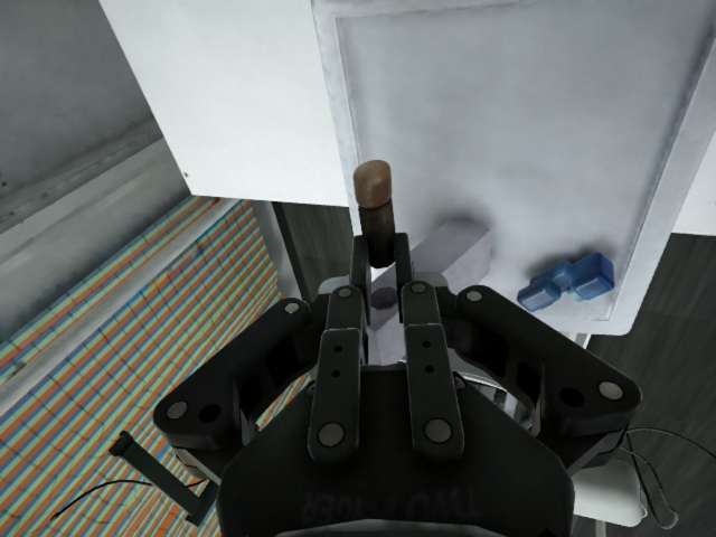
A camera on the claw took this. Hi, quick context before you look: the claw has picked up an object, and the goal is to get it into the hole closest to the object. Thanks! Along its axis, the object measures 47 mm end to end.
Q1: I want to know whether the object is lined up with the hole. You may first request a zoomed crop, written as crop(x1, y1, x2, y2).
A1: crop(280, 170, 520, 410)
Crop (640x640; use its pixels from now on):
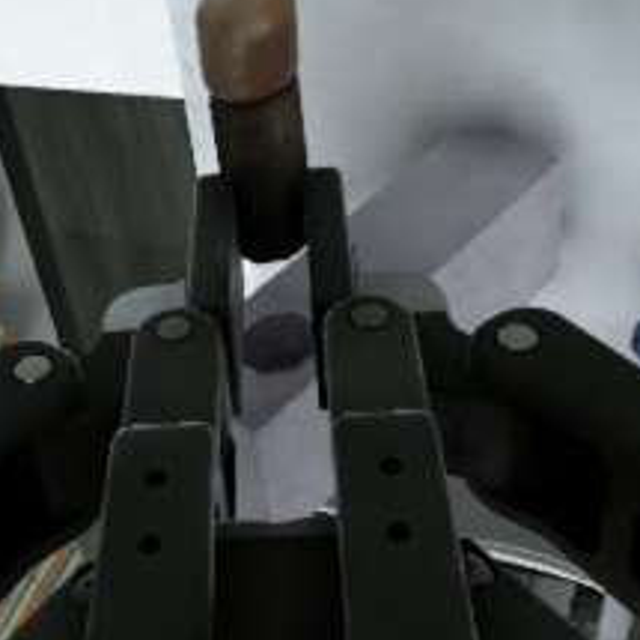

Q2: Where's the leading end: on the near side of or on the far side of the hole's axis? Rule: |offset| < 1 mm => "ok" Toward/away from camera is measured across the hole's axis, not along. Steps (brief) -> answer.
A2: Leading end at (274, 242), hole at (277, 342)
Gap along the axis ≈ 22.0 mm
Pushed straight in, it lands at (288, 334)
Its miss has a component of 6.3 px to the far side
Scale that way ≈ 3.73 px/mm
Offset = 6.3 / 3.73 = 1.7 mm
Answer: Far side

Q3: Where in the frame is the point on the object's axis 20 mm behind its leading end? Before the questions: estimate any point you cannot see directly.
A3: (259, 146)

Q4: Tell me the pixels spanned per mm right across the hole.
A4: 5.4

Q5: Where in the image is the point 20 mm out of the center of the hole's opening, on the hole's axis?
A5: (263, 259)

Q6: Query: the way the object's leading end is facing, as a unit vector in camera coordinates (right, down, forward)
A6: [0.15, 0.76, 0.63]

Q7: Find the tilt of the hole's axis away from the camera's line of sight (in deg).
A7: 46

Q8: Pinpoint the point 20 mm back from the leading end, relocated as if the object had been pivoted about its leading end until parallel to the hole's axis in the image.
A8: (258, 146)
